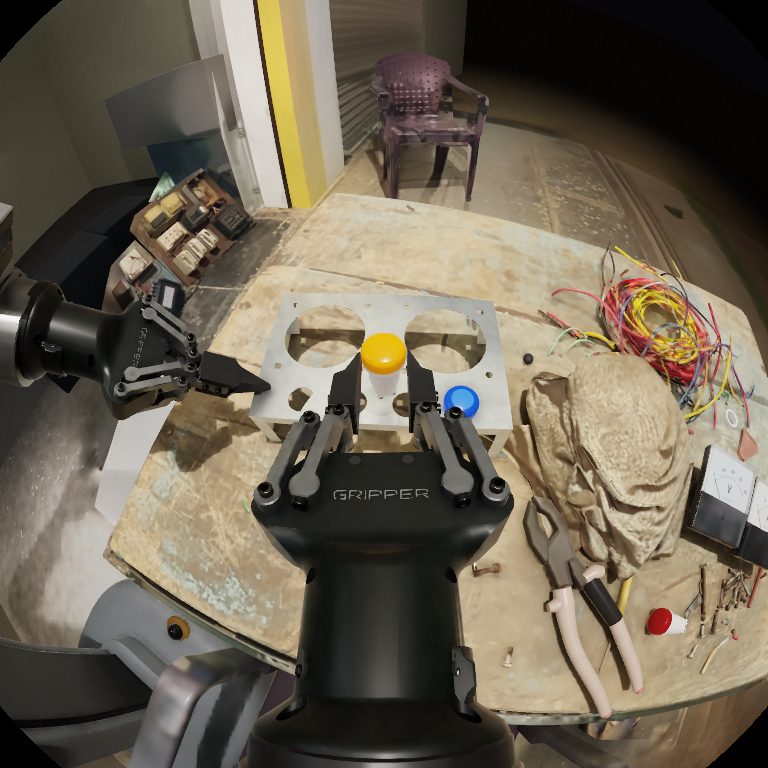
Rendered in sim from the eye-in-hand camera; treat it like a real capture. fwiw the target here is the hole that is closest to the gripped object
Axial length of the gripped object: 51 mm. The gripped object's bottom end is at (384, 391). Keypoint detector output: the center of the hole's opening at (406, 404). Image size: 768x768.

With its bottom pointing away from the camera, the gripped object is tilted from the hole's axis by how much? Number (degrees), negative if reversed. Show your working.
If it were straight, the gripped object would be seen about 30° from end-on
It's seen about 32° from end-on
Its top leans 32 - 30 = 2° farther from the camera, so its bottom points closer to the camera
Final answer: -2
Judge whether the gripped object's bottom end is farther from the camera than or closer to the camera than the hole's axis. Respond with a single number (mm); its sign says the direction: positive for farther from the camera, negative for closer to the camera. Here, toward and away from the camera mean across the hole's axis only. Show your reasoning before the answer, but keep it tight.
Bottom at (384, 391), hole at (406, 404)
Gap along the axis ≈ 19.7 mm
Pushed straight in, it lands at (385, 404)
Its miss has a component of 1.0 px closer to the camera
Scale that way ≈ 1.17 px/mm
Offset = 1.0 / 1.17 = 0.9 mm
Final answer: -0.9
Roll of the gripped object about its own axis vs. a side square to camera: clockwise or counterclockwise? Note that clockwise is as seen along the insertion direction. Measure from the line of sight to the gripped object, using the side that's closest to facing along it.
Counterclockwise
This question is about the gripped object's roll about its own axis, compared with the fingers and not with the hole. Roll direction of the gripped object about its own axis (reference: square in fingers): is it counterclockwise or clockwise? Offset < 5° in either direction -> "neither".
Counterclockwise
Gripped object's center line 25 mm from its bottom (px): (384, 371)
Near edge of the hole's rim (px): (406, 417)
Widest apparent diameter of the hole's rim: 28 px
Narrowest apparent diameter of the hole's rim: 25 px
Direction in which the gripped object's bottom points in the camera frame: [0.02, 0.55, 0.84]
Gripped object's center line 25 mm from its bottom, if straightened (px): (384, 372)
